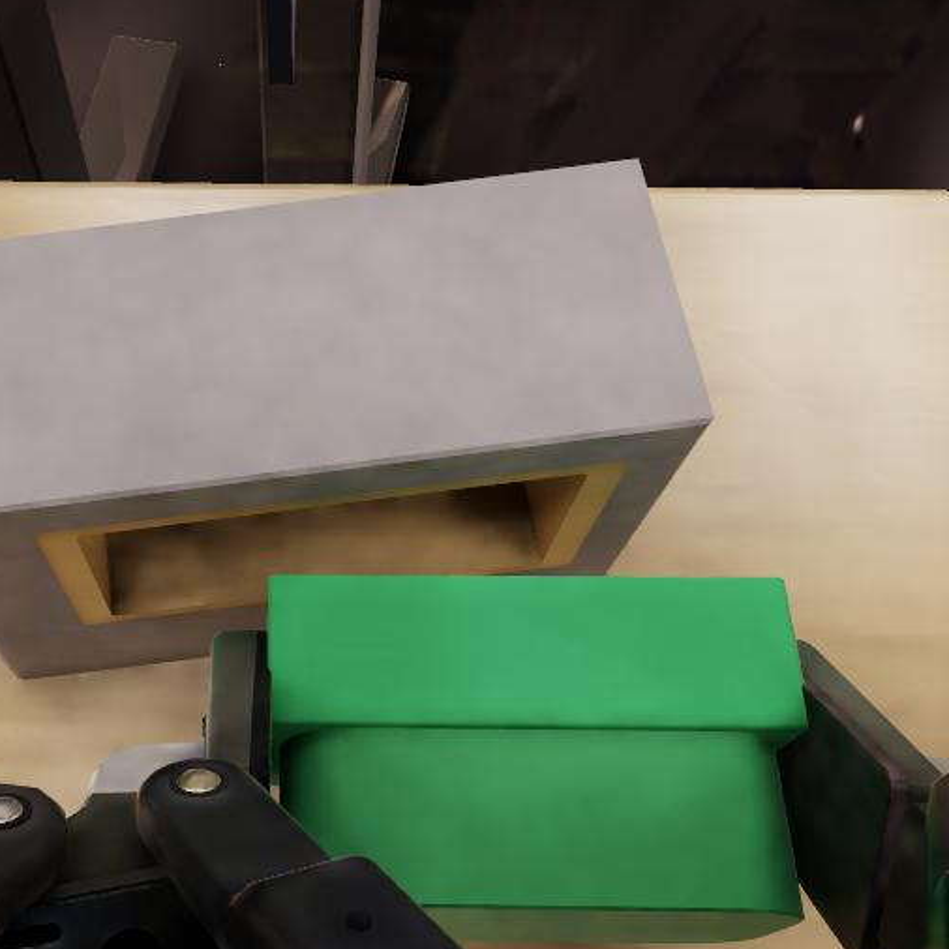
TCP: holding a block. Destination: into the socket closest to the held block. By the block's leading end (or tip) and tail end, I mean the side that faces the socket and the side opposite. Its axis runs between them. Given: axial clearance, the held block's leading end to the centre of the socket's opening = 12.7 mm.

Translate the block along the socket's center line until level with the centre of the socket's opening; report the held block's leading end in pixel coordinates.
[485, 533]
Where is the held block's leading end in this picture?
[503, 621]
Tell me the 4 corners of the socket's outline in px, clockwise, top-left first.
[75, 536], [589, 472], [541, 563], [112, 616]
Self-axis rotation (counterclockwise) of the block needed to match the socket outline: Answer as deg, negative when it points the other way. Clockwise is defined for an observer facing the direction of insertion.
1
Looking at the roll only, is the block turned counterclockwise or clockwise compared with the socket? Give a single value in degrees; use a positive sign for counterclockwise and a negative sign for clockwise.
-1
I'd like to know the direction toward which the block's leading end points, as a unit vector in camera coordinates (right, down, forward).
[0.02, -0.90, 0.44]
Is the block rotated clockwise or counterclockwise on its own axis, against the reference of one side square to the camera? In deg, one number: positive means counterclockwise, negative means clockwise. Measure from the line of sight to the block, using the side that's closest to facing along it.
-11
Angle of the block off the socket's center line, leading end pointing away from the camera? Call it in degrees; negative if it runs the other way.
5
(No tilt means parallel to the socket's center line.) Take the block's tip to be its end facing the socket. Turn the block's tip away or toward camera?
toward
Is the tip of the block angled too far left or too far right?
Too far right
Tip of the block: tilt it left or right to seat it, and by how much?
Left by 7°
